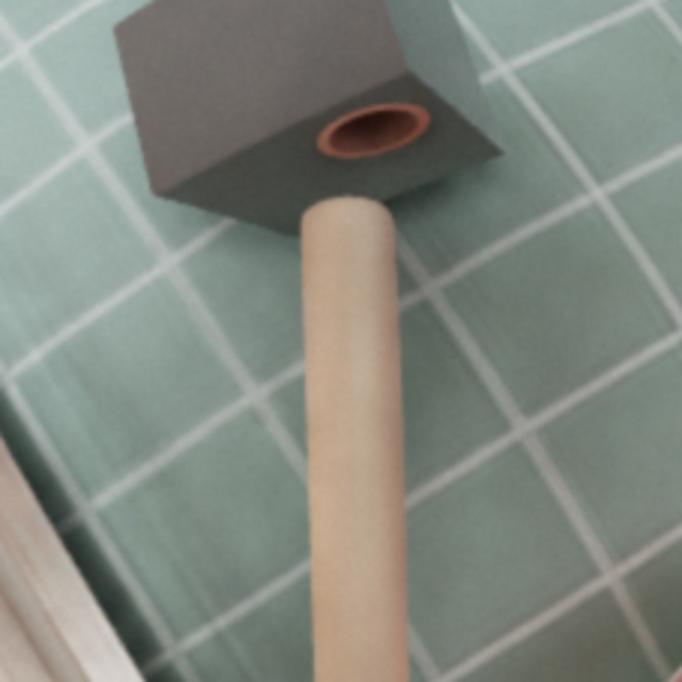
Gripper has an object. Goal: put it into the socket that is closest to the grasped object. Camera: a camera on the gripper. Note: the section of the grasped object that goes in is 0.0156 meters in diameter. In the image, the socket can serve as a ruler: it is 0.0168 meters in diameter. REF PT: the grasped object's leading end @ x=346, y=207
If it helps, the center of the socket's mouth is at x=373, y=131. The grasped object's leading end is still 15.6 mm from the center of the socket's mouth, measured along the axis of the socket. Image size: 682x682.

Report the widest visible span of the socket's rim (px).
93
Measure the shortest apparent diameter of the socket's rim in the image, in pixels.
37
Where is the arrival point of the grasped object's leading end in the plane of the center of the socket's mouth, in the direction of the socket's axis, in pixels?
x=323, y=130
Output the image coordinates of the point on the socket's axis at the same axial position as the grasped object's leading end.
x=396, y=206
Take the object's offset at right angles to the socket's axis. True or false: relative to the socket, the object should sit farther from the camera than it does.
True
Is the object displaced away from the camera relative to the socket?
No
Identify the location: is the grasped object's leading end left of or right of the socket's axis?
Left
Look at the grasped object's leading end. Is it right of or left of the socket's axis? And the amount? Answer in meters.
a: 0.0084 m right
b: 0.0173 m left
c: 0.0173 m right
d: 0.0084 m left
d
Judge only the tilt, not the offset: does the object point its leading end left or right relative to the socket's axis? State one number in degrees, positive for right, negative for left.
12
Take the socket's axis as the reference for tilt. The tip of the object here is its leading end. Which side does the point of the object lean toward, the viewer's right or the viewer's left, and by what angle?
The viewer's right, 12°
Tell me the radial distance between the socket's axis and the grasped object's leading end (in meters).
0.0104
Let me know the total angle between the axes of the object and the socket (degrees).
12
